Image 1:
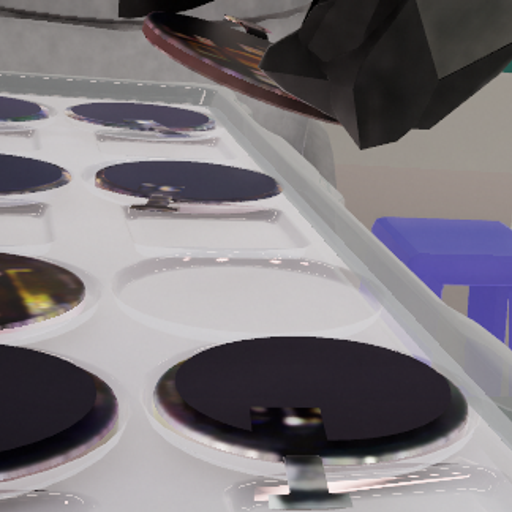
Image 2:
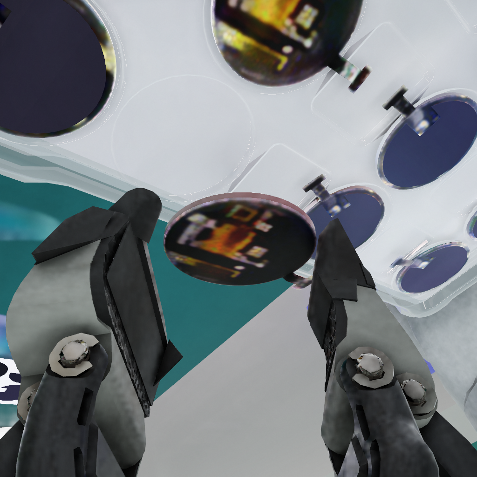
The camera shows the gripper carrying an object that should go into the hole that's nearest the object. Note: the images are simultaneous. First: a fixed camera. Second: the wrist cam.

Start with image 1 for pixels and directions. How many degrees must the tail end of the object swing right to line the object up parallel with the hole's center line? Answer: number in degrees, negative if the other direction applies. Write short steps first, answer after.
Leading end at [264, 77]
10 mm back along its center line: [282, 26]
If it were straight, that would be at [267, 22]
The difference has a component of 15.4 px right
At about 5.58 px/mm, that's 15.4 / 5.58 = 2.8 mm
Its tail end leans asin(2.8 / 10) = 16° that way, so its leading end points left
Answer: -16
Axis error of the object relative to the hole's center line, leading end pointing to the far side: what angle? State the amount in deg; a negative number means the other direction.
3
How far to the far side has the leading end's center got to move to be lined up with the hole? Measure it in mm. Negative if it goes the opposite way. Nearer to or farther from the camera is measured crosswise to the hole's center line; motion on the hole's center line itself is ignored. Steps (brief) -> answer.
Image 1: leading end at [264, 77], hole at [251, 287]
Image 2: leading end at [239, 240], hole at [186, 145]
Let g be the gap along the axis, d the offset away from image 1's camera, and s the offset to the right in image 1
s ≈ 0.4 mm
In image 1 it looks 39.4 mm out along the axis: 0.95 g + 0.3 d = 39.4
In image 2 it looks 31.6 mm out along the axis: 0.58 g + 0.72 d + 0.38 s = 31.6
Solving: g = 37.1 mm, d = 13.8 mm
Answer: -13.8
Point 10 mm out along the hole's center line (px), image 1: [253, 235]
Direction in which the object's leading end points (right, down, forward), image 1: [-0.40, 0.87, 0.30]
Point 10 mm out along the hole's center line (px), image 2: [192, 163]
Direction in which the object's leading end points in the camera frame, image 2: [-0.02, -0.82, 0.58]
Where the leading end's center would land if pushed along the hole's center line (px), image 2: [211, 167]
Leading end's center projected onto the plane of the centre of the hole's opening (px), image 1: [254, 267]
